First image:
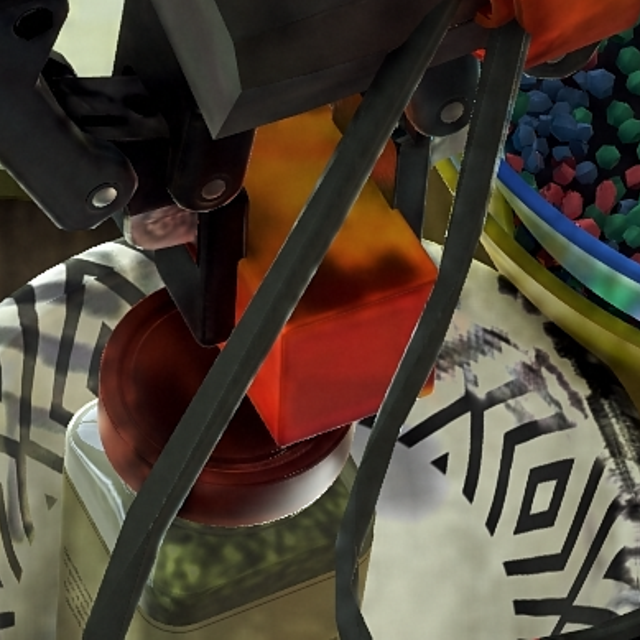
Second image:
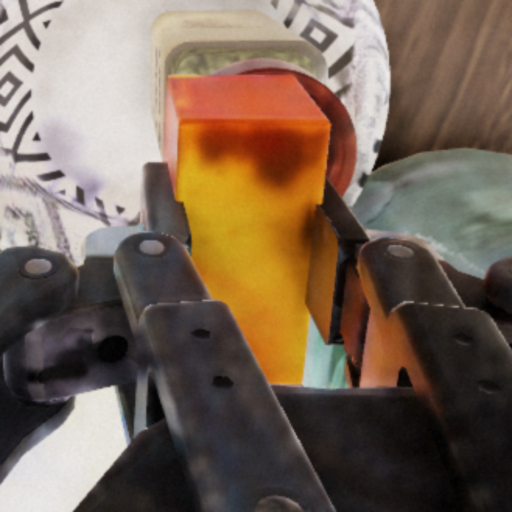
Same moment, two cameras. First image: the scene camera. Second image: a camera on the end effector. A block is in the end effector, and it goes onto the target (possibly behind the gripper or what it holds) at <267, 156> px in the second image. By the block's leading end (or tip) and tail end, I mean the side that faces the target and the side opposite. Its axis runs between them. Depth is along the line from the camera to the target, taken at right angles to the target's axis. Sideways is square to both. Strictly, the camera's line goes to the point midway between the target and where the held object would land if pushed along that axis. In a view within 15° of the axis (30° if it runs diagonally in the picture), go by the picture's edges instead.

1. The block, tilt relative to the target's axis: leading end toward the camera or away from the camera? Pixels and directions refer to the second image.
Toward
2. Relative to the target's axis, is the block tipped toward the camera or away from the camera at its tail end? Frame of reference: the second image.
Away
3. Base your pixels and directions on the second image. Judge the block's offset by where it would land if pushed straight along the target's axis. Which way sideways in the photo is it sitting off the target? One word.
left
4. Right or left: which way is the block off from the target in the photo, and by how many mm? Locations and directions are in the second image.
Left, 13 mm
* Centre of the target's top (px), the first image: (230, 377)
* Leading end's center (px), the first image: (279, 296)
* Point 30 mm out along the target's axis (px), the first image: (242, 270)
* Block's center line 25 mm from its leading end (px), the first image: (284, 196)
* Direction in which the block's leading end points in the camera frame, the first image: [-0.01, 0.65, 0.76]
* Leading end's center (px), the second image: (223, 195)
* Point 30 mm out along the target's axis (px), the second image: (297, 203)
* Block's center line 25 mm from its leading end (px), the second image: (241, 250)
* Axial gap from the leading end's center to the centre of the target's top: 0.8 cm
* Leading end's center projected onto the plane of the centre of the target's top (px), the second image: (218, 183)
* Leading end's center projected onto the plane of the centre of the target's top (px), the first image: (275, 325)
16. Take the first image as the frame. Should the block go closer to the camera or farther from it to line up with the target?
Closer
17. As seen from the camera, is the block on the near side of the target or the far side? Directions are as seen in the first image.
far
